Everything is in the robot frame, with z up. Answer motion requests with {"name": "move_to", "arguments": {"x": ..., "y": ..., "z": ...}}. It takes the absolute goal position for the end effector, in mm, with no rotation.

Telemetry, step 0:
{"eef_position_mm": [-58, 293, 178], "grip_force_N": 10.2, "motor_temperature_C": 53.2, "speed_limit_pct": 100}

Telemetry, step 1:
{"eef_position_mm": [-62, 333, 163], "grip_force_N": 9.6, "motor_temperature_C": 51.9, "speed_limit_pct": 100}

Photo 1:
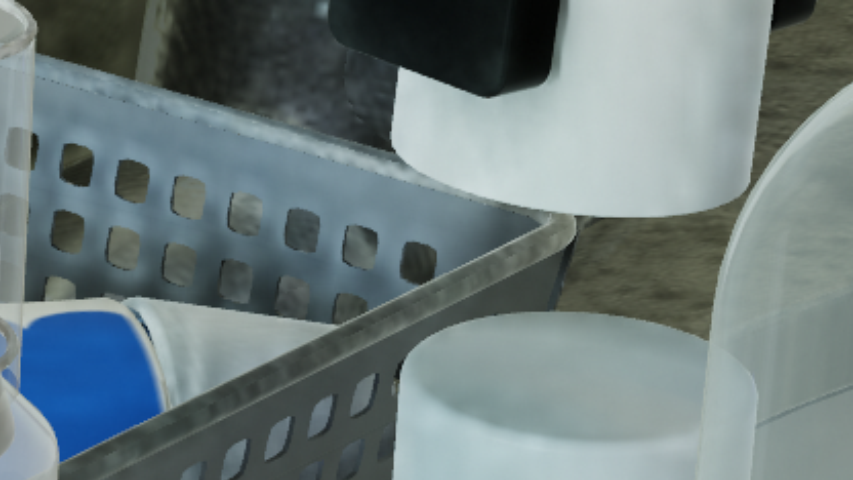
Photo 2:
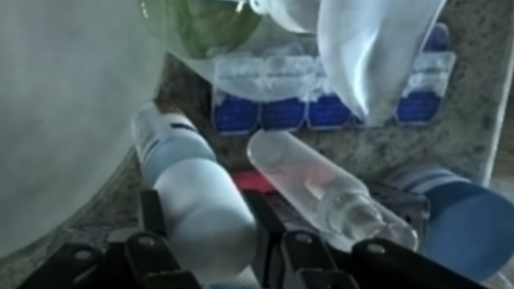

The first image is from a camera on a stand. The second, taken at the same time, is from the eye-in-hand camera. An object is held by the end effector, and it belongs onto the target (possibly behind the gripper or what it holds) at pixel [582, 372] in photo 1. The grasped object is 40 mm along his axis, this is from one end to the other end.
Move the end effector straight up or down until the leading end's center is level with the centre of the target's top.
{"name": "move_to", "arguments": {"x": -62, "y": 333, "z": 142}}
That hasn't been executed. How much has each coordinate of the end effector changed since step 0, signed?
[-4, 40, -15]
